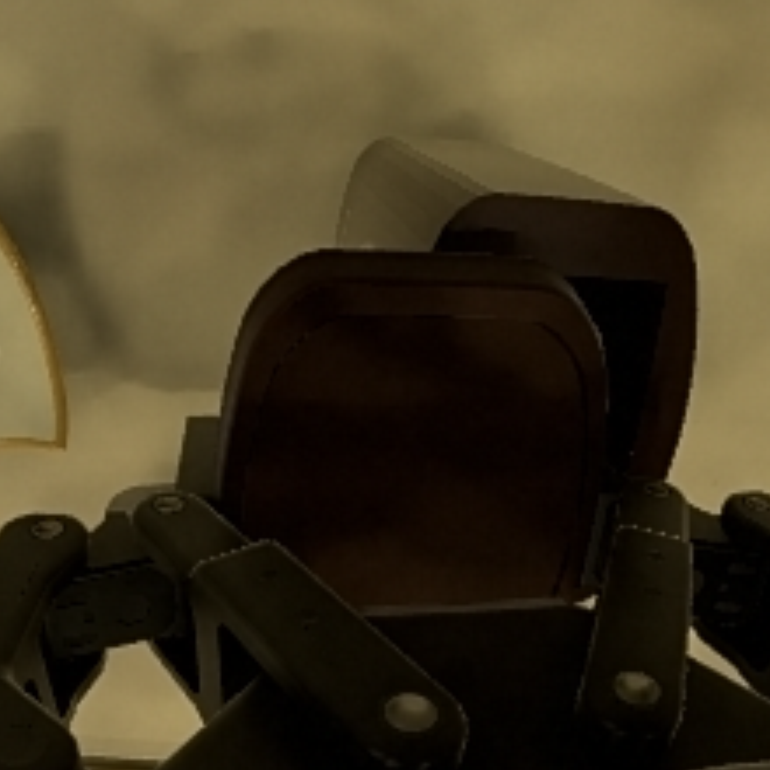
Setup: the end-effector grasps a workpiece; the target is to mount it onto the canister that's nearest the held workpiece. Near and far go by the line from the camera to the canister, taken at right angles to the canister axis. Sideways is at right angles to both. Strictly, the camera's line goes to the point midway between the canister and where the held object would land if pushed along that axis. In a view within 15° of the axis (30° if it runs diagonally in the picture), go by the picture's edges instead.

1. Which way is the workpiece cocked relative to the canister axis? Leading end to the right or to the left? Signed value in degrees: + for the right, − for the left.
1
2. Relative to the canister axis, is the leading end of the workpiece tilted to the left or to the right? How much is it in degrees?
1° right
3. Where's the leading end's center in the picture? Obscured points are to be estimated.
(402, 508)
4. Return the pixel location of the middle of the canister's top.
(547, 430)
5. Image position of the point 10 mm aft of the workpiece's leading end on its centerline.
(412, 538)
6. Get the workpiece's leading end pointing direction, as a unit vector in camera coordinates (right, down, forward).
[0.01, -0.49, 0.87]
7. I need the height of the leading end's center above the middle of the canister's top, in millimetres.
8.9
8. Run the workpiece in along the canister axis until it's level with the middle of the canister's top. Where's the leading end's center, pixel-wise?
(394, 483)
